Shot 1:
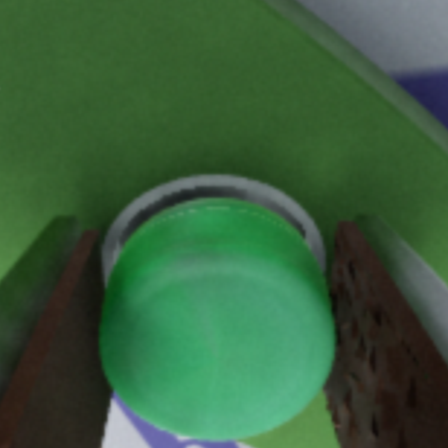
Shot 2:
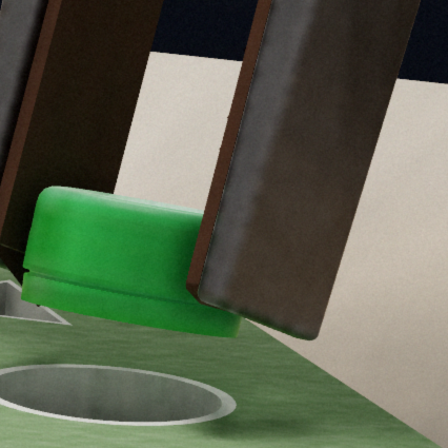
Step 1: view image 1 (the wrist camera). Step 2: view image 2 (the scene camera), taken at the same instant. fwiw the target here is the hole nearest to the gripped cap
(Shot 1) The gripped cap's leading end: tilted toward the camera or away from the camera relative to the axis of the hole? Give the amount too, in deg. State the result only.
Away, 11°
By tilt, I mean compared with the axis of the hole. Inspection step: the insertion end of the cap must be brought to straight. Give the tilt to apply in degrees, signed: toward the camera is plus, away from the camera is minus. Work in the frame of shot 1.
11°
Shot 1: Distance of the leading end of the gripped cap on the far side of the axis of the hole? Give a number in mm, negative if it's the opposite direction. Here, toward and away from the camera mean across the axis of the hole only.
-4.0
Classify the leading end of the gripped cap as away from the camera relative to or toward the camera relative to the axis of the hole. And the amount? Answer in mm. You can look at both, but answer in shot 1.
Toward, 4.0 mm
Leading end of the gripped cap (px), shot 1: [216, 293]
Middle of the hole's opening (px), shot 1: [213, 270]
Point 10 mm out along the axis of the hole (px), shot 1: [214, 315]
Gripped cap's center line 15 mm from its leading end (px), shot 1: [217, 358]
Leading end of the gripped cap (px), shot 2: [129, 317]
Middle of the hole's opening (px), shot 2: [105, 394]
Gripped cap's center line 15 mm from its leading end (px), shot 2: [148, 205]
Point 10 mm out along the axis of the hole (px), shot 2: [111, 319]
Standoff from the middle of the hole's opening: 9.8 mm
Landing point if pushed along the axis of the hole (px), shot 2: [123, 390]
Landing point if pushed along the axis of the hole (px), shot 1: [214, 250]
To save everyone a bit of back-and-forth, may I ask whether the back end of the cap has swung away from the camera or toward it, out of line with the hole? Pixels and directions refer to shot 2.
Away
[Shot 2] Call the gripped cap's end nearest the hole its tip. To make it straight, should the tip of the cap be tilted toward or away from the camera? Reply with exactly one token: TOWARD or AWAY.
AWAY
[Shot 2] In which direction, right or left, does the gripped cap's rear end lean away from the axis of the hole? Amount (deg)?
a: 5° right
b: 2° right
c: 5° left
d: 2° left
a
